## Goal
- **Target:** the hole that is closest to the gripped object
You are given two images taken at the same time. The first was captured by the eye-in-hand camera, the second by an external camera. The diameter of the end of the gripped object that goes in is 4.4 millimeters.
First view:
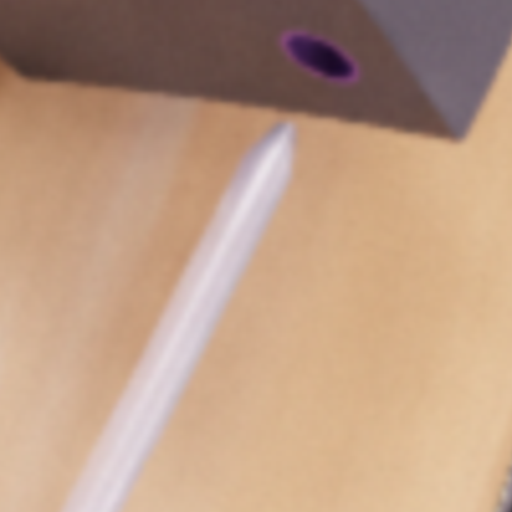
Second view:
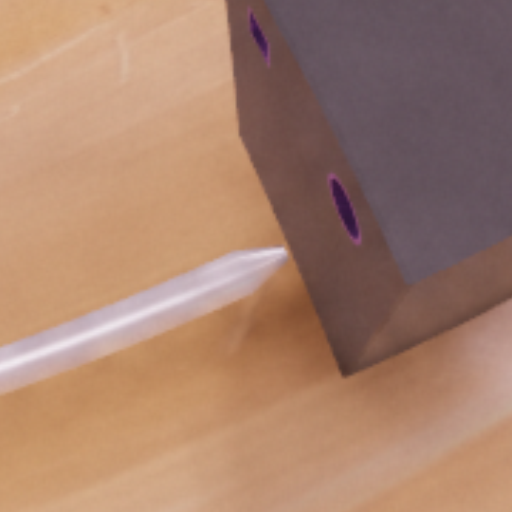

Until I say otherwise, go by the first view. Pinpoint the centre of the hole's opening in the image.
(320, 57)
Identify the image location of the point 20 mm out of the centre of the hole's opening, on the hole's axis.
(224, 241)
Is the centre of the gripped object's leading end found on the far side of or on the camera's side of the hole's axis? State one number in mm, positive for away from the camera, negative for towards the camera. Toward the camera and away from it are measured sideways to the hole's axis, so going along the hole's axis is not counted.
1.7
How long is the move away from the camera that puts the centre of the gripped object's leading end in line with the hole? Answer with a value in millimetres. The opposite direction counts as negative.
-1.7
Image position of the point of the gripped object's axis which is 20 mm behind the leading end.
(191, 316)
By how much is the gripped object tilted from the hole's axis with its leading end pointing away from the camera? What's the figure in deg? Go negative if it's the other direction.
-2
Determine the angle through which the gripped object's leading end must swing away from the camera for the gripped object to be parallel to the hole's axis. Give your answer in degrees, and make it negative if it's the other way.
2
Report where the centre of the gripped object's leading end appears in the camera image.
(288, 125)
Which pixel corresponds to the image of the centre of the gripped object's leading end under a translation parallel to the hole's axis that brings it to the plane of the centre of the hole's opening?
(318, 66)
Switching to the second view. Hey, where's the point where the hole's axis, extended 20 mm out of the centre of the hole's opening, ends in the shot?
(148, 288)
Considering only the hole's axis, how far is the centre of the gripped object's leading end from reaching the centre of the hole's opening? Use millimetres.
6.7 mm
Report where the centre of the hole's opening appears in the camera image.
(344, 208)
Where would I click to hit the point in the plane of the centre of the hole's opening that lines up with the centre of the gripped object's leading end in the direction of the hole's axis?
(349, 225)
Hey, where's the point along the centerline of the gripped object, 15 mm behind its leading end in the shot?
(139, 316)
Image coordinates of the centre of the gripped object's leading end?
(285, 252)
